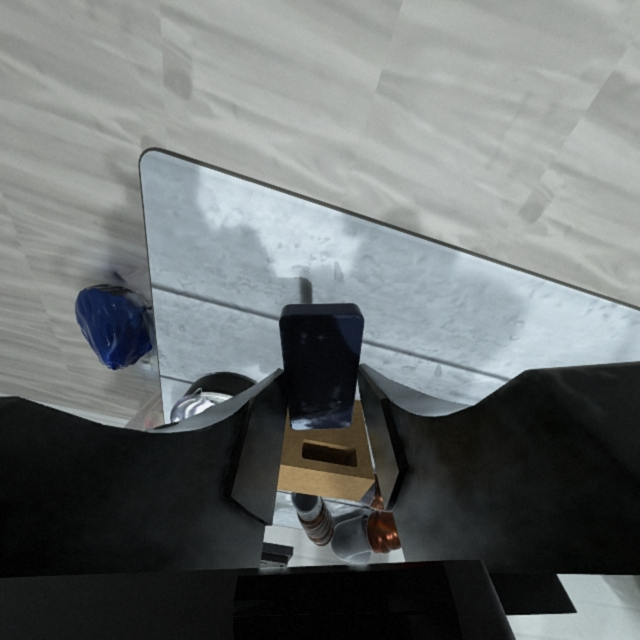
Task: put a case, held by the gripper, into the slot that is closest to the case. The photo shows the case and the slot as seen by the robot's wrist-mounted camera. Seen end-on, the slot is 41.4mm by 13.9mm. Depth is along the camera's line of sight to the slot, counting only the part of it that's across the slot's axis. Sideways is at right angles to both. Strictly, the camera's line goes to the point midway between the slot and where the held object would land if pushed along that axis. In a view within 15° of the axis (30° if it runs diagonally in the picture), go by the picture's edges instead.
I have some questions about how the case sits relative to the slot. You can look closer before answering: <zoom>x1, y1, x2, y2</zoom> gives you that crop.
<zoom>220, 260, 470, 510</zoom>
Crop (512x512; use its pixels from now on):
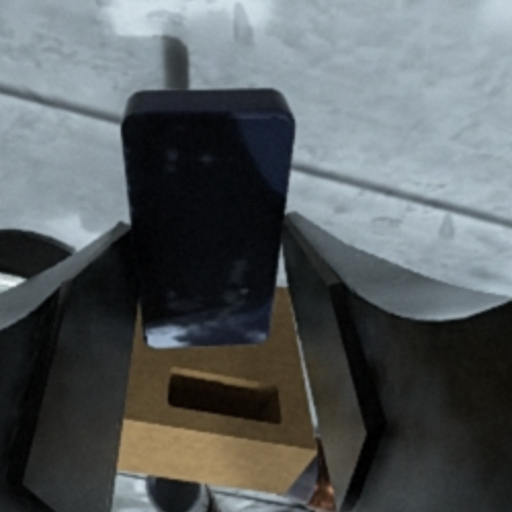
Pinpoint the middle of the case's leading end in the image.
(205,330)
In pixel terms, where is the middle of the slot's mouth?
(225,395)
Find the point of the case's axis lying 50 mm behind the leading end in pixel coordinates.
(206,217)
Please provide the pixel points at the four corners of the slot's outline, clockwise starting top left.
(170,366), (277,385), (282,425), (167,405)
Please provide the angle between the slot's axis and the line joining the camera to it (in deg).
34°
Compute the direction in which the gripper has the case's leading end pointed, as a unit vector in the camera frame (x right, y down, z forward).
[0.00, 0.86, 0.51]
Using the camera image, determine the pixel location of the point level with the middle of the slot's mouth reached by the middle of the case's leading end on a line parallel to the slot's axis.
(185,376)
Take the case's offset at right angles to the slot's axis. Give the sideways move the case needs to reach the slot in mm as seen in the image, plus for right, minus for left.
+15.3 mm
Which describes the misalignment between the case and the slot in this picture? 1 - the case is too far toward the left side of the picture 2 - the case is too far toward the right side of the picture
1
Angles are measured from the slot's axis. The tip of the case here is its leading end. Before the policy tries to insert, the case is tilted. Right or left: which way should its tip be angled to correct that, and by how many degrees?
Left, 14 degrees
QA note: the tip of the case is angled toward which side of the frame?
Right
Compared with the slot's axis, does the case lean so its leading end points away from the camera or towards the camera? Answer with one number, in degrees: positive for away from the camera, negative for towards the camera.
7
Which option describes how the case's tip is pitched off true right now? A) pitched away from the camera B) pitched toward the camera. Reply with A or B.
A
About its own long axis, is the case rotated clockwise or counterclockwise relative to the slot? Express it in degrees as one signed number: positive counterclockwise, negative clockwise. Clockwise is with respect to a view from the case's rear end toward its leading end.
3
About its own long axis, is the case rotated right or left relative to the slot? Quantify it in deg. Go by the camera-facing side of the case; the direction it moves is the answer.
right, 3°
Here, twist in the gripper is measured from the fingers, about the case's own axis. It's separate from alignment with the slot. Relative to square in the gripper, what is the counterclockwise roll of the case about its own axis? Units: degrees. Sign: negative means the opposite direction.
2
